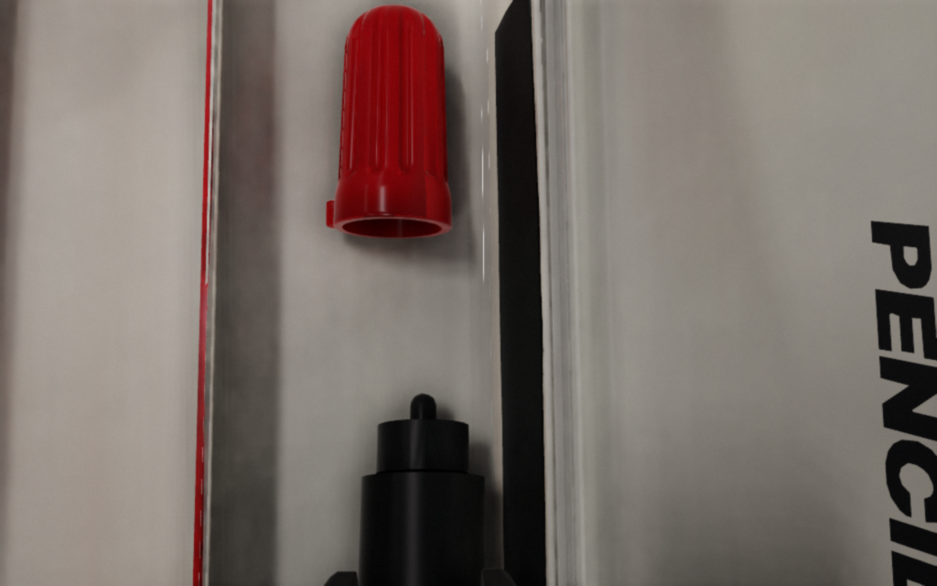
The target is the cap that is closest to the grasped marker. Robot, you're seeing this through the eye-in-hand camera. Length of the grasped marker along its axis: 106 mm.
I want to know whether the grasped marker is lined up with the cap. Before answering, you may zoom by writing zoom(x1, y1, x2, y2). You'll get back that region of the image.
zoom(160, 96, 650, 586)
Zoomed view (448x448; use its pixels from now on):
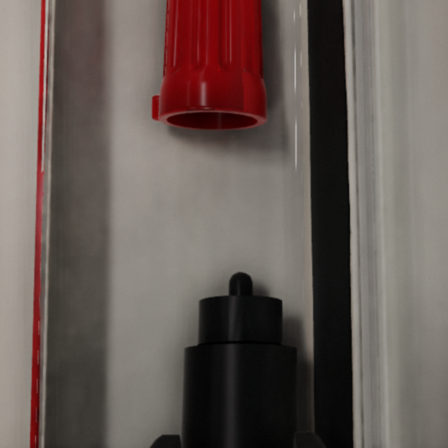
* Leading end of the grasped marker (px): (240, 271)
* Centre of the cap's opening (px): (212, 121)
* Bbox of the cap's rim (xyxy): [166, 112, 257, 129]
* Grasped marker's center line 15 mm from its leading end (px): (240, 365)
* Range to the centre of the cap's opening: 12.2 cm
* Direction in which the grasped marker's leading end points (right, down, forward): [-0.01, -0.95, 0.31]
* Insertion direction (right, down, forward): [0.00, -0.99, 0.11]
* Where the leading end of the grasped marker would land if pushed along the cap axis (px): (241, 123)

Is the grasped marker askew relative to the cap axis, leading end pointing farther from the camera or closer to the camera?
Farther

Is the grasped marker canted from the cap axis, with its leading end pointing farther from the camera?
Yes

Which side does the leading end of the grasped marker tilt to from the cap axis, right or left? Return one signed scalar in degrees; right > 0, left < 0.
0

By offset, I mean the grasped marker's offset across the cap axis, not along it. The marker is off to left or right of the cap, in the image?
Right

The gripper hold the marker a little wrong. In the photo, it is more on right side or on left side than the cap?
Right side

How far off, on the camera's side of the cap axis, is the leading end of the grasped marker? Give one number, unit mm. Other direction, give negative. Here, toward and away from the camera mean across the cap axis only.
-2
